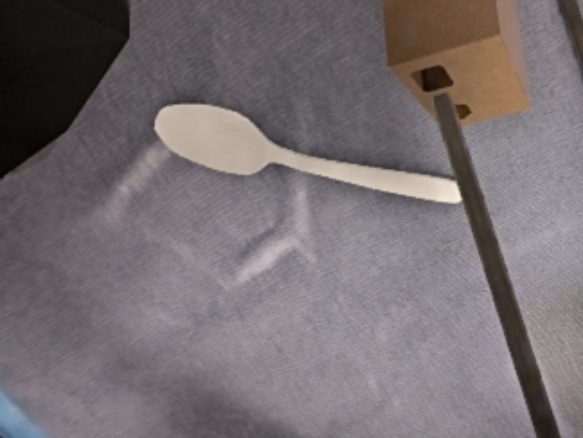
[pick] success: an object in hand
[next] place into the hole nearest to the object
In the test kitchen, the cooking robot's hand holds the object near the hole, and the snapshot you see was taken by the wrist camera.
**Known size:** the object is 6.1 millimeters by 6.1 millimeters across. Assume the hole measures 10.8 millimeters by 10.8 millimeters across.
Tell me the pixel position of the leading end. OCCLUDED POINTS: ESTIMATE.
(441, 97)
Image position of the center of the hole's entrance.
(432, 79)
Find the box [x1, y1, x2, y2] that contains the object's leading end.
[429, 88, 452, 105]
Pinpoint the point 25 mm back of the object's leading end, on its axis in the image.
(464, 171)
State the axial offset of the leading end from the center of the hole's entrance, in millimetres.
9.0
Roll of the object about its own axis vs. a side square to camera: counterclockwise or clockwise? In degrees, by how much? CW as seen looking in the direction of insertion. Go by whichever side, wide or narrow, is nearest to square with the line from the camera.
Hard to tell from this view: somewhere between 2° clockwise and 31° counterclockwise. A closer look or another angle would help.
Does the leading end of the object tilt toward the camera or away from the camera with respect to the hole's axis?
Away
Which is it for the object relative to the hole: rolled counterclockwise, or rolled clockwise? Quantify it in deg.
Hard to tell from this view: probably between 22° clockwise and 12° counterclockwise. A closer look or another angle would help.
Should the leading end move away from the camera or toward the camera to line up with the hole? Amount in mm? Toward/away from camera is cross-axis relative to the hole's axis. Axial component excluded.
4.1 mm away
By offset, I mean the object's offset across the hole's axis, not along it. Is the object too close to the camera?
Yes.
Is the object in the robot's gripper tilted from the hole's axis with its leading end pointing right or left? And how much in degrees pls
10° left
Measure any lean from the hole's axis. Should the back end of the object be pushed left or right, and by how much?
Left, 10°
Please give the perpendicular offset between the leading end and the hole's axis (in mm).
4.5
